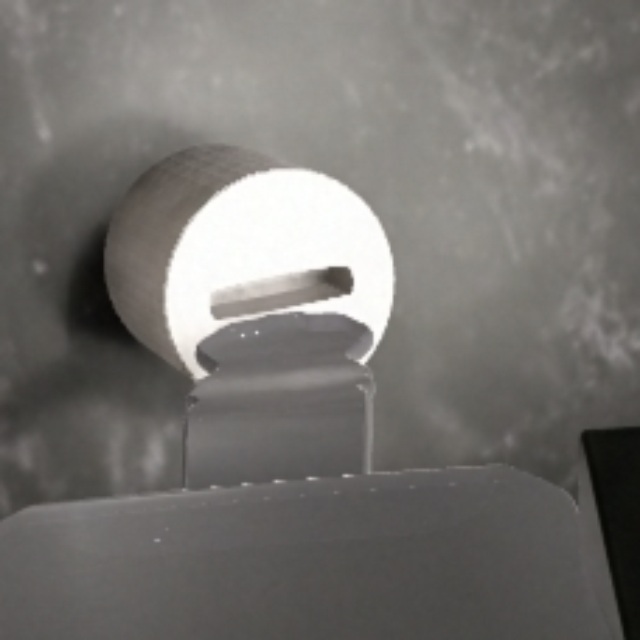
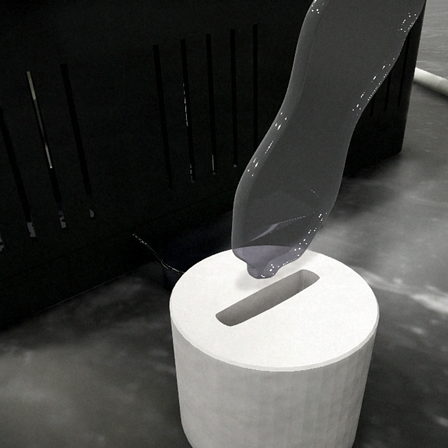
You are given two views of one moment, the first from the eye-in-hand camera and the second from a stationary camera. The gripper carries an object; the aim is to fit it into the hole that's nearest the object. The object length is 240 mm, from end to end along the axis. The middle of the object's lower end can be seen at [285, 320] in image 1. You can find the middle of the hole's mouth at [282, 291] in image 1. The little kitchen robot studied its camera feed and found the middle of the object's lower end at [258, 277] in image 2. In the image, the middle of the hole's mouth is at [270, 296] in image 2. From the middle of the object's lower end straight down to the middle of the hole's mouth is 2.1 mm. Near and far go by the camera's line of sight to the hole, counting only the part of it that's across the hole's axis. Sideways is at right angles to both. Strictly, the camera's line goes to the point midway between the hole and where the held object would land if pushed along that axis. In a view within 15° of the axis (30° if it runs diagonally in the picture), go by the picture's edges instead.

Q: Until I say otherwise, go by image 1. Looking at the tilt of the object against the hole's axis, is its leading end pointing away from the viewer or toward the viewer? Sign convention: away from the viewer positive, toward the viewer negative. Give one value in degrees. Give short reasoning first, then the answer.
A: Leading end at [285, 320]
50 mm back along its center line: [279, 383]
If it were straight, that would be at [421, 395]
The difference has a component of 116.2 px toward the viewer
At about 6.38 px/mm, that's 116.2 / 6.38 = 18.2 mm
Its back end leans asin(18.2 / 50) = 21° that way, so its leading end points away from the viewer
Answer: 21

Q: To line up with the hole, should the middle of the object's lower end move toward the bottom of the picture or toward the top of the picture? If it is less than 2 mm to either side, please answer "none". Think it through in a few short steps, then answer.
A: Leading end at [285, 320], hole at [282, 291]
Gap along the axis ≈ 2.1 mm
Pushed straight in, it lands at [280, 317]
Its miss has a component of 23.4 px toward the bottom of the picture
Scale that way ≈ 5.97 px/mm
Offset = 23.4 / 5.97 = 3.9 mm
Answer: Up
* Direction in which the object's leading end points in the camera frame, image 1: [0.13, -0.12, 0.98]
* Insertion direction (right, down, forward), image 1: [-0.27, -0.16, 0.95]
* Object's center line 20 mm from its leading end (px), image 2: [296, 188]
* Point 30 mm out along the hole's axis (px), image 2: [276, 155]
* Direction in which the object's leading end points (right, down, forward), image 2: [-0.29, 0.86, 0.41]
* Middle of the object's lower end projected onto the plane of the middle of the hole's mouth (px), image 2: [258, 285]
